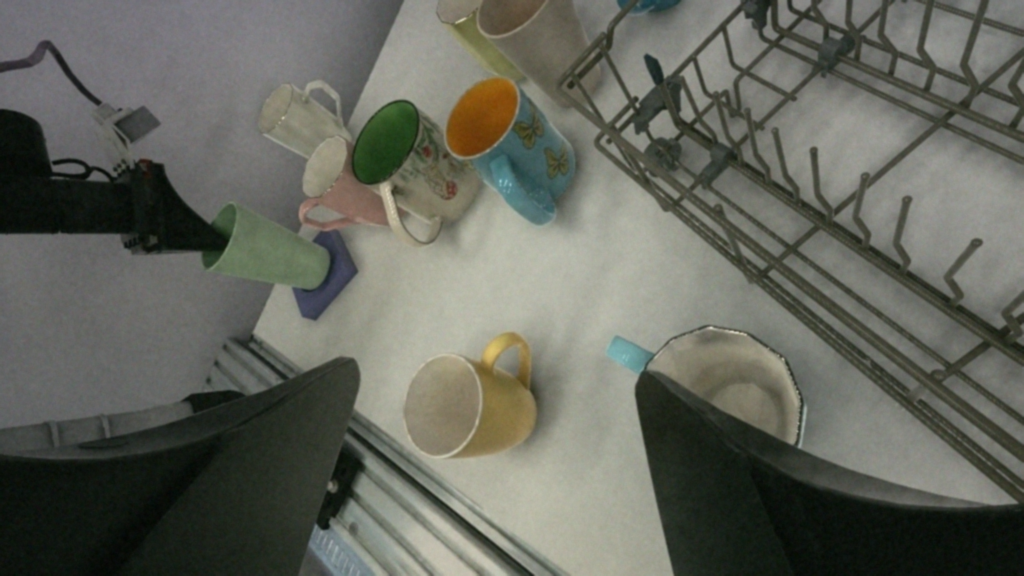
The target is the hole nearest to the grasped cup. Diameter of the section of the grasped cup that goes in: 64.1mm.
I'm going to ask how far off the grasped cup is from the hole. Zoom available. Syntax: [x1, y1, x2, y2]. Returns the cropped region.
[180, 160, 390, 370]
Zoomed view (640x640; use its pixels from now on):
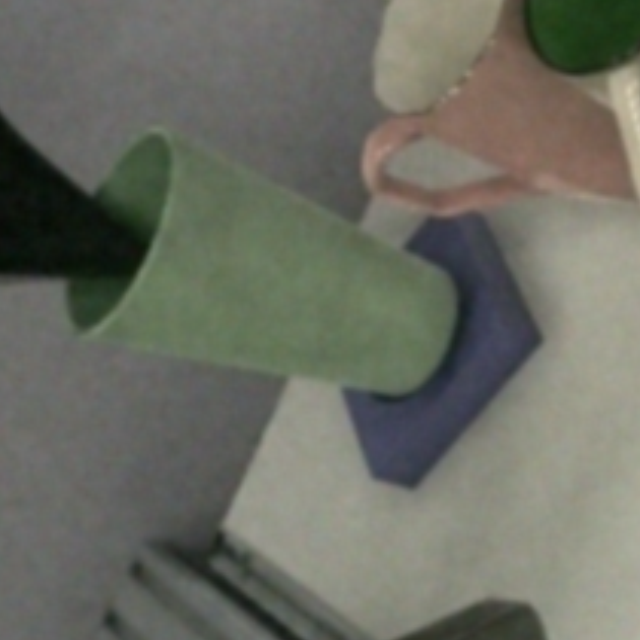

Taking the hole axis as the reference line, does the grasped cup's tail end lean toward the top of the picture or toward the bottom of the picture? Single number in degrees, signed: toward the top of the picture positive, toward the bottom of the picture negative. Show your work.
Leading end at x=419, y=332
50 mm back along its center line: x=314, y=296
If it were straight, that would be at x=319, y=295
The difference has a component of 2.3 px toward the bottom of the picture
At about 2.34 px/mm, that's 2.3 / 2.34 = 1.0 mm
Its tail end leans asin(1.0 / 50) = 1° that way, so its leading end points toward the top of the picture
Answer: -1

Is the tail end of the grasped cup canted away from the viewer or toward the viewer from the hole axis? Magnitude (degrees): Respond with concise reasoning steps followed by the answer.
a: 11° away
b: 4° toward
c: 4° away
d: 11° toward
If it were straight, the grasped cup would be seen about 59° from end-on
It's seen about 63° from end-on
Its tail end leans 63 - 59 = 4° away from the viewer, so its leading end points toward the viewer
Answer: c
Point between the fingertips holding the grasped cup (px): x=148, y=241
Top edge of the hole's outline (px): x=436, y=265
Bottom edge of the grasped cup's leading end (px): x=395, y=394
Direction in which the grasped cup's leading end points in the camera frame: [0.59, 0.28, 0.75]
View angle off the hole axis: 59°
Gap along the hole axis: 3.1 mm
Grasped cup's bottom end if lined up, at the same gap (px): x=402, y=331
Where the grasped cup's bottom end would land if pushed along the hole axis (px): x=425, y=334
